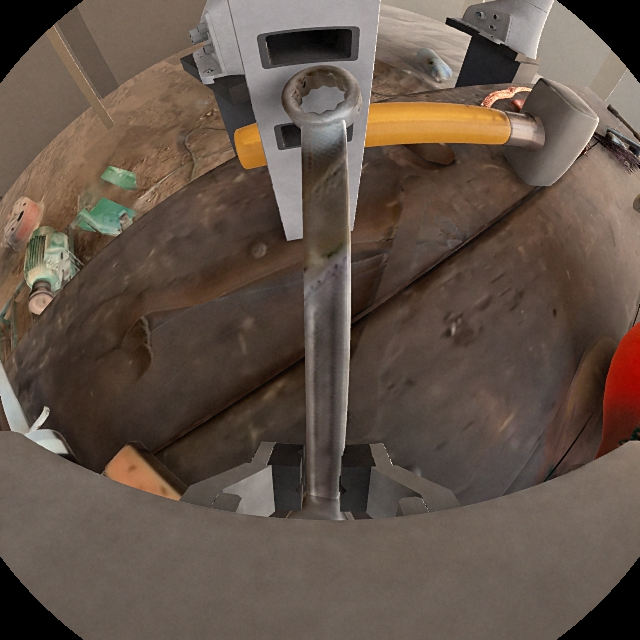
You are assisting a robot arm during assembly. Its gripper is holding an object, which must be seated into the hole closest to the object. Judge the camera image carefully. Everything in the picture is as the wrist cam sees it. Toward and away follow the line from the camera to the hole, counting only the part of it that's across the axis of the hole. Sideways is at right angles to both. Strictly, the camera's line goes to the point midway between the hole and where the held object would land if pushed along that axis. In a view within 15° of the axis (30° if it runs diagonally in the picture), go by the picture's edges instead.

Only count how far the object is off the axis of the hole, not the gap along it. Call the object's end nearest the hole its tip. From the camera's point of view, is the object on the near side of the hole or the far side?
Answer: The far side.

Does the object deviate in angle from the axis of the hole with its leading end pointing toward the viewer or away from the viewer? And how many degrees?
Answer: 23° toward

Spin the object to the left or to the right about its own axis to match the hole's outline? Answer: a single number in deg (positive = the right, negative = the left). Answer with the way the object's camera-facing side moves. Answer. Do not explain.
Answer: 15

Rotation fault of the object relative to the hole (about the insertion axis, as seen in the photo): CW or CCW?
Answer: CCW

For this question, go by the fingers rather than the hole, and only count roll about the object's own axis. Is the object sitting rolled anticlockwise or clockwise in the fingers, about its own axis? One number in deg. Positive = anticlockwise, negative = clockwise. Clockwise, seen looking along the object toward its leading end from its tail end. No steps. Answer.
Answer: 12

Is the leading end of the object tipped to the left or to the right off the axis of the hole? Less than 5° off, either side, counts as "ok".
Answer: Right

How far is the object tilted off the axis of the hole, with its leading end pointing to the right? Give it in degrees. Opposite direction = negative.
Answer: 18

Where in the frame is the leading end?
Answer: (320, 71)

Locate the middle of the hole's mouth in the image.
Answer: (309, 45)

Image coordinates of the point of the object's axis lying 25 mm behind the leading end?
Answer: (320, 139)

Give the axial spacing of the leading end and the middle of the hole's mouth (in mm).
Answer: 4.5
